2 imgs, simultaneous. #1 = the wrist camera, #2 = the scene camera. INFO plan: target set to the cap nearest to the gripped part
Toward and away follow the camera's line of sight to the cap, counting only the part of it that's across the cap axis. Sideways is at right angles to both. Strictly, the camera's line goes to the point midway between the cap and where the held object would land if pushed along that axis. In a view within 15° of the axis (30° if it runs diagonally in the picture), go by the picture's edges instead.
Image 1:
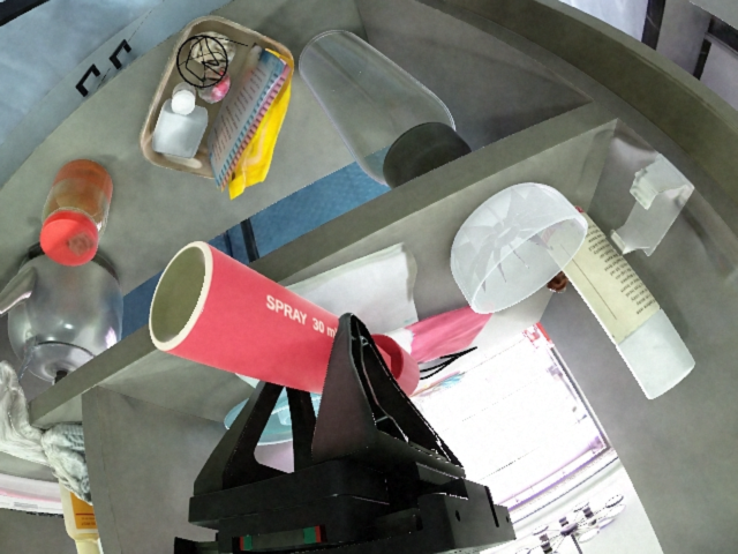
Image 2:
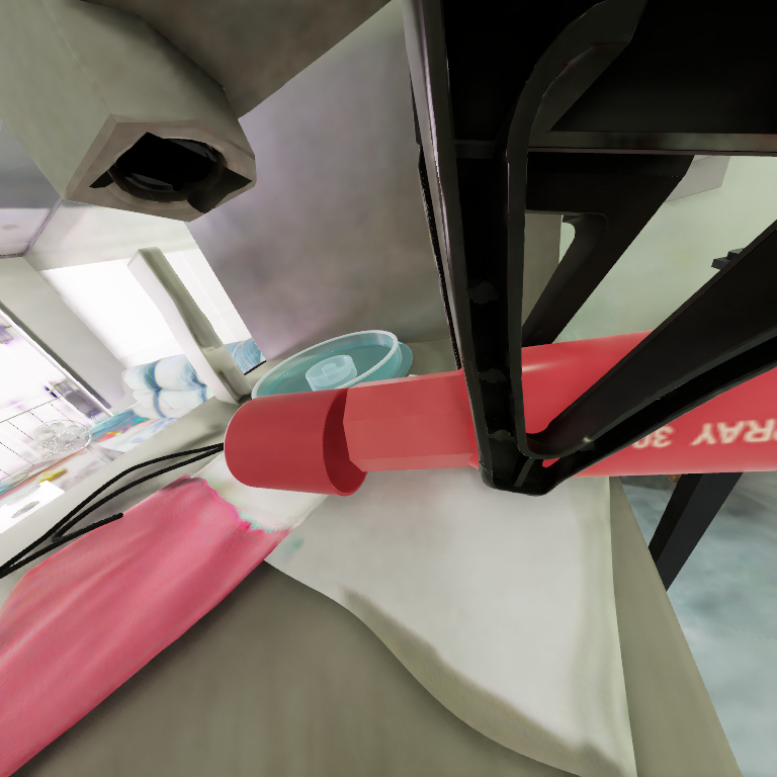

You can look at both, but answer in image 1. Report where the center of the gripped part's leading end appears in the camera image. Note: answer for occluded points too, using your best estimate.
(368, 370)

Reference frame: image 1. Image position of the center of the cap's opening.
(373, 363)

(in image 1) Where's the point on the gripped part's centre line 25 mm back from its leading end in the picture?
(342, 360)

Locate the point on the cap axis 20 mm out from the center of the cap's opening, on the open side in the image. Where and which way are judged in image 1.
(358, 354)

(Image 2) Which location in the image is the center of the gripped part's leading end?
(360, 425)

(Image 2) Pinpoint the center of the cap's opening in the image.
(352, 439)

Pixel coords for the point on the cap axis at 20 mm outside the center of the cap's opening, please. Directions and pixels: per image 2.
(412, 439)

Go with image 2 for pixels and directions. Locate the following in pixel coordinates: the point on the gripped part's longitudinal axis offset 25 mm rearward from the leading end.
(439, 418)

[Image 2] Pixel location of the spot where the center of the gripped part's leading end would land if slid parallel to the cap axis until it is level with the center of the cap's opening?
(352, 425)

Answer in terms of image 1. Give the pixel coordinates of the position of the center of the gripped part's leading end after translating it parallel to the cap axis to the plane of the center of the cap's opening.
(371, 371)

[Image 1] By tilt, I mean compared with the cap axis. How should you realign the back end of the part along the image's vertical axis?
Tilt it up

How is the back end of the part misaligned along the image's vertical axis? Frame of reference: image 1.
Tilted down

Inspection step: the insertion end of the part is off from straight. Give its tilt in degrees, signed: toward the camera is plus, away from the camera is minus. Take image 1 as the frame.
6°

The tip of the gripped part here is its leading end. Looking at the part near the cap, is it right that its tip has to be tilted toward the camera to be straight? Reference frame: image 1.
No
